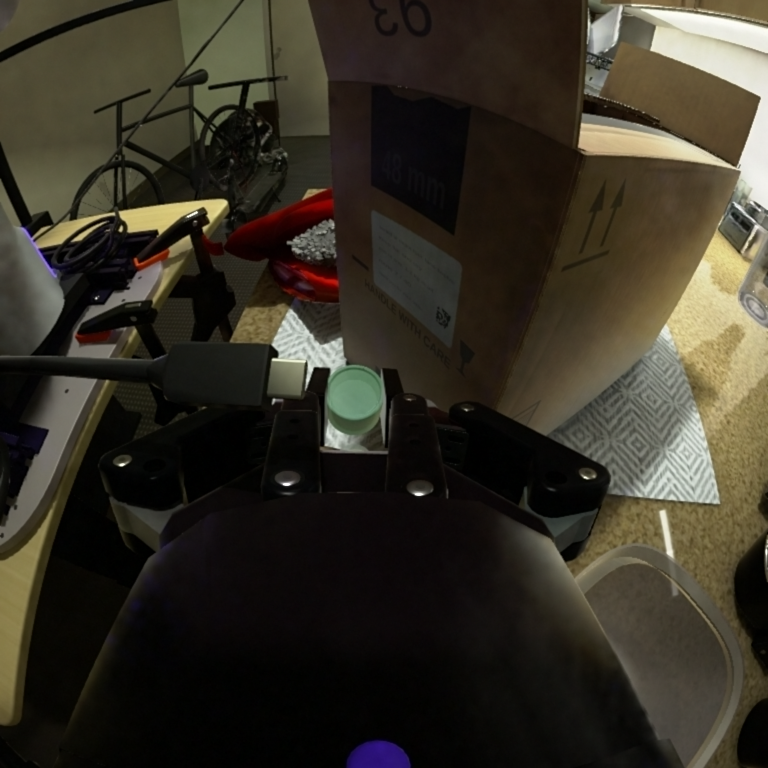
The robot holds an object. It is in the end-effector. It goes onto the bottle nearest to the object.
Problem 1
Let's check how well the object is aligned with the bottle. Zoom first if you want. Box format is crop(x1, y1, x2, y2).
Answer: crop(280, 350, 440, 510)
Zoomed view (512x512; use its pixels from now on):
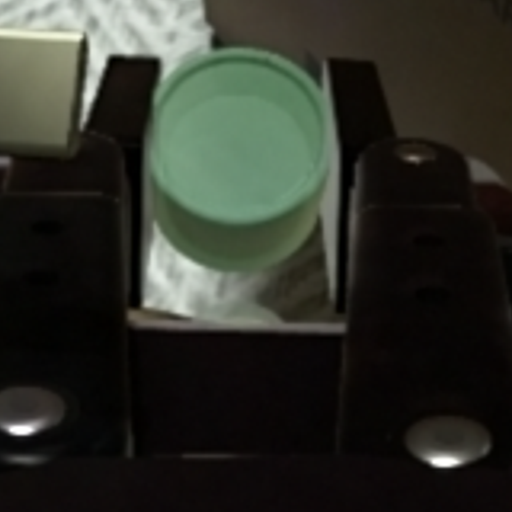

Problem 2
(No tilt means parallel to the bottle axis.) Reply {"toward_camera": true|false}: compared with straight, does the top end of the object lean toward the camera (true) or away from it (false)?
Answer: {"toward_camera": true}

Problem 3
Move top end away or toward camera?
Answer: away

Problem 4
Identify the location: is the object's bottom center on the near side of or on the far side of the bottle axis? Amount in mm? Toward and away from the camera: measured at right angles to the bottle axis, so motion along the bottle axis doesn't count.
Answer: 8.3 mm to the far side

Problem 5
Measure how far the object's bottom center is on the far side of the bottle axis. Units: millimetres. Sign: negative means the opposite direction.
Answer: 8.3

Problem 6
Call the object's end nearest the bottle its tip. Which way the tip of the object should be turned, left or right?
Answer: It should be turned to the right.

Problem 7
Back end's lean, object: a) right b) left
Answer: a
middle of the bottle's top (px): [235, 352]
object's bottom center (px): [235, 192]
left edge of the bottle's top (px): [176, 356]
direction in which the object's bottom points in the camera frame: [-0.10, 0.43, 0.90]
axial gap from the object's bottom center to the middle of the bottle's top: 35.0 mm
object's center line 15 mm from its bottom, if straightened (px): [231, 129]
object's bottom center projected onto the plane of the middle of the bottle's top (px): [242, 306]
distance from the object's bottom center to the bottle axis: 8.5 mm
